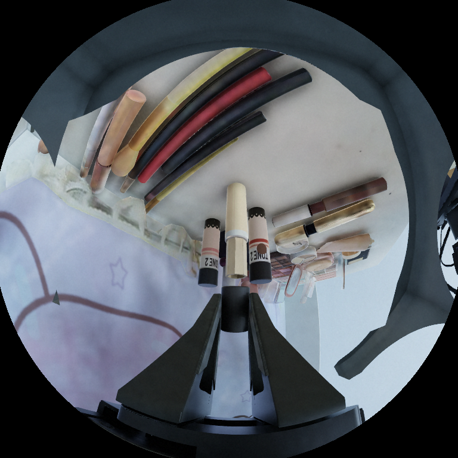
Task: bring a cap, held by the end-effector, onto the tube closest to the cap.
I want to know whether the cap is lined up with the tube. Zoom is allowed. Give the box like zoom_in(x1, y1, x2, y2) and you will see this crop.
zoom_in(190, 270, 290, 370)
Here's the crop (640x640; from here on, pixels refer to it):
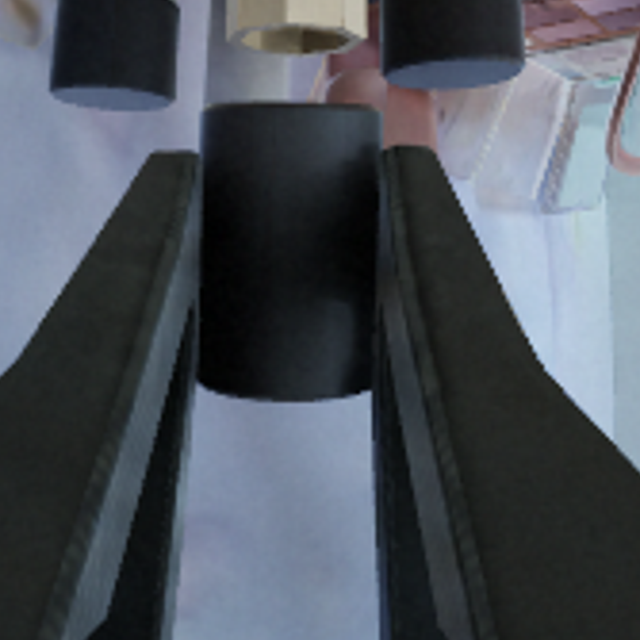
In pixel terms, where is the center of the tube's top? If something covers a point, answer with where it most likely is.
(296, 41)
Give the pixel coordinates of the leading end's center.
(291, 107)
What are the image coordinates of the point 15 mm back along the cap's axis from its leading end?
(289, 251)
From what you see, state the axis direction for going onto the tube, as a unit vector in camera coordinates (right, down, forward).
[0.02, -0.85, 0.52]
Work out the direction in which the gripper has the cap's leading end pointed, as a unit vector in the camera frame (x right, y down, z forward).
[0.02, -0.91, 0.40]
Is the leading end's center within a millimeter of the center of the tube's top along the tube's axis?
no
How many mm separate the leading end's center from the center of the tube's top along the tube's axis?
6 mm
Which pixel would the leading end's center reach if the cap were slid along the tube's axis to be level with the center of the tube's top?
(292, 46)
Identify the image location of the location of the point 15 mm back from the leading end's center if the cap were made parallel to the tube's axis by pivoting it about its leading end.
(289, 252)
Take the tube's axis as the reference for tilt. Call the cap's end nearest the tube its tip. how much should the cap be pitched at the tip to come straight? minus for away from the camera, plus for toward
-8°
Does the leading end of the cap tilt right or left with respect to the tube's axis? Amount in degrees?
0°
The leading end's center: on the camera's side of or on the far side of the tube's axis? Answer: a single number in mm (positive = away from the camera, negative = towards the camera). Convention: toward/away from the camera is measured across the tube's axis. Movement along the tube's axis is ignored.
+2
